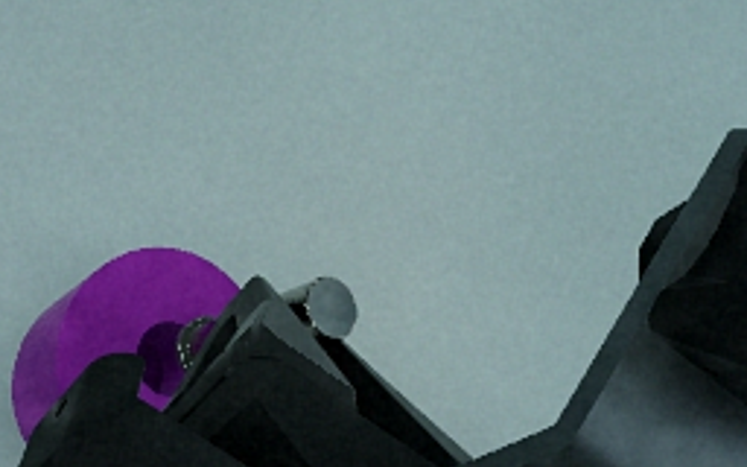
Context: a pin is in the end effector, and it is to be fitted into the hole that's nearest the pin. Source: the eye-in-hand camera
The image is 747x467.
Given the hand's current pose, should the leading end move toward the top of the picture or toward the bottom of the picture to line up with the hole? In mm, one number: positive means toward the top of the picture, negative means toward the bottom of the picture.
1.7
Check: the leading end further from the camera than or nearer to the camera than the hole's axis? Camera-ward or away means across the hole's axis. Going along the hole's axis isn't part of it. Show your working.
Leading end at (205, 351), hole at (170, 358)
Gap along the axis ≈ 20.3 mm
Pushed straight in, it lands at (176, 361)
Its miss has a component of 5.0 px further from the camera
Scale that way ≈ 2.95 px/mm
Offset = 5.0 / 2.95 = 1.7 mm
Answer: further
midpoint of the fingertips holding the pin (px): (270, 311)
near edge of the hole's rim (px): (138, 370)
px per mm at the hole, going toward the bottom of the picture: 3.3
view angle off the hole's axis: 25°
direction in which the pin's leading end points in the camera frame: [-0.47, 0.40, 0.79]
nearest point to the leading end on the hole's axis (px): (198, 347)
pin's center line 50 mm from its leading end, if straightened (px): (297, 316)
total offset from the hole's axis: 2.4 mm
